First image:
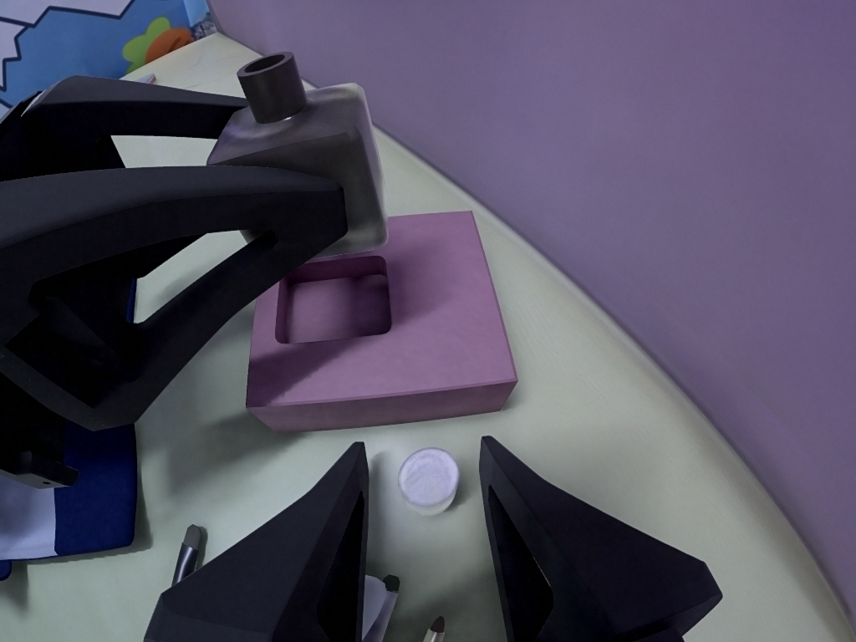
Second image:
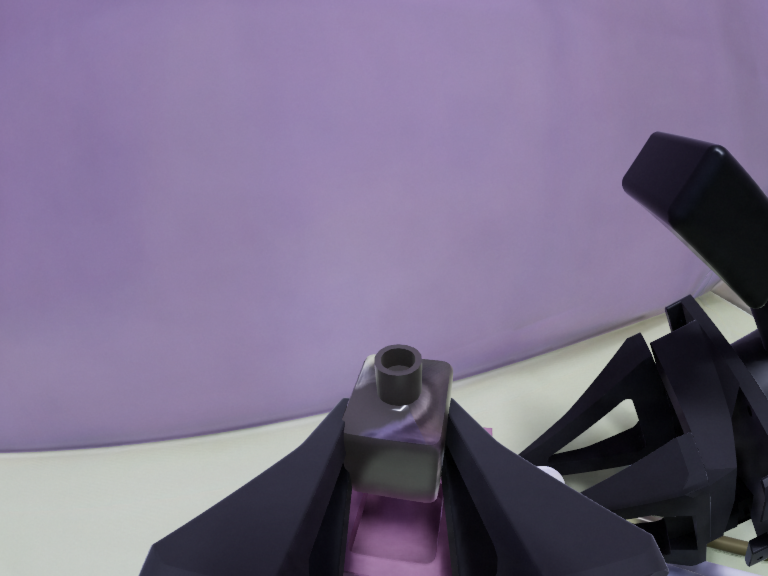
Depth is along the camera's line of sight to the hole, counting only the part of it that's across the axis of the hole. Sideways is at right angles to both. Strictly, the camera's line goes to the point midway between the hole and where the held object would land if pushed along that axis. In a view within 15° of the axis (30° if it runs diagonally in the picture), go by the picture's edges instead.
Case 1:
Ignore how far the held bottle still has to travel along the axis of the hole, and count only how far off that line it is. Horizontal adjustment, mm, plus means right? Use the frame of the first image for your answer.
-4.1 mm
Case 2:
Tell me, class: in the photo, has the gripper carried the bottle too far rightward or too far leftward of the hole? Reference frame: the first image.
It has carried it too far rightward.
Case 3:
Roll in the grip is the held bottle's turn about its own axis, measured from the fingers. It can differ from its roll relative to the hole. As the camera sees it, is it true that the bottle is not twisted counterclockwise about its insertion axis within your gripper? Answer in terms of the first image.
Yes
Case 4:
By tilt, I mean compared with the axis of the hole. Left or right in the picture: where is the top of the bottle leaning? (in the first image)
Left
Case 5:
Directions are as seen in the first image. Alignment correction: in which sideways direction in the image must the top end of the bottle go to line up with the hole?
Right
